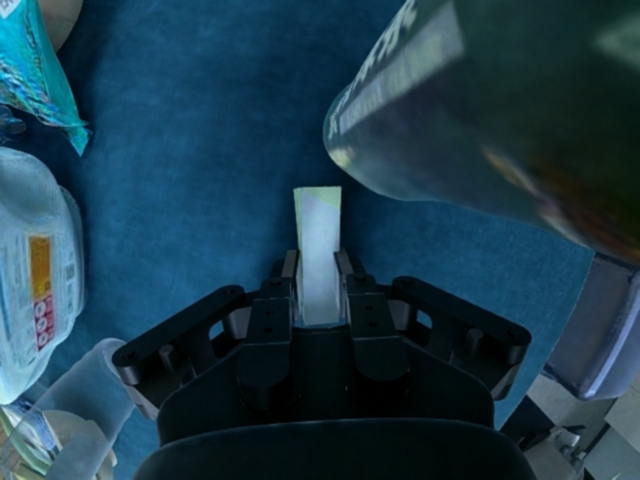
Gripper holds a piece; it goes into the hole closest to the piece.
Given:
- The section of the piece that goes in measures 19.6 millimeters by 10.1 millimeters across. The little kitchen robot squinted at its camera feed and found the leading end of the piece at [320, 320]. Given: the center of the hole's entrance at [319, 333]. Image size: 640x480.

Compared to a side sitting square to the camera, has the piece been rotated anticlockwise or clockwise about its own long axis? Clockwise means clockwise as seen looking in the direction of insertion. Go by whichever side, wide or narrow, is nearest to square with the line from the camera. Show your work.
Across its leading end, its midline runs from [303, 322] to [337, 319]
Square to the camera, that would run from [303, 320] to [337, 320]
So it's rolled about 8° anticlockwise
Answer: Anticlockwise

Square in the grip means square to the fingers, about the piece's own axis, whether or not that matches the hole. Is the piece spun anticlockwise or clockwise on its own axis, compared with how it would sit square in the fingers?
Anticlockwise

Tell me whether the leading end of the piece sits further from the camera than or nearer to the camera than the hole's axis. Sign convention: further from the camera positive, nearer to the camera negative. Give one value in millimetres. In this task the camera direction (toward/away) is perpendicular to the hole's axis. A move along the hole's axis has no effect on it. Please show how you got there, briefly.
Leading end at [320, 320], hole at [319, 333]
Gap along the axis ≈ 4.0 mm
Pushed straight in, it lands at [320, 326]
Its miss has a component of 6.4 px further from the camera
Scale that way ≈ 0.87 px/mm
Offset = 6.4 / 0.87 = 7.4 mm
Answer: 7.4

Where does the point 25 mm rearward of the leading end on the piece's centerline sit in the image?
[319, 280]

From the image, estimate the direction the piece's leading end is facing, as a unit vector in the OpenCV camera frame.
[0.01, 0.98, 0.20]

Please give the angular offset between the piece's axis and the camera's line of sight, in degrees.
62

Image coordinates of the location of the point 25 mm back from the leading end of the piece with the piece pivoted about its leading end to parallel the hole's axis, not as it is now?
[320, 280]

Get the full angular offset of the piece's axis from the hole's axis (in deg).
1
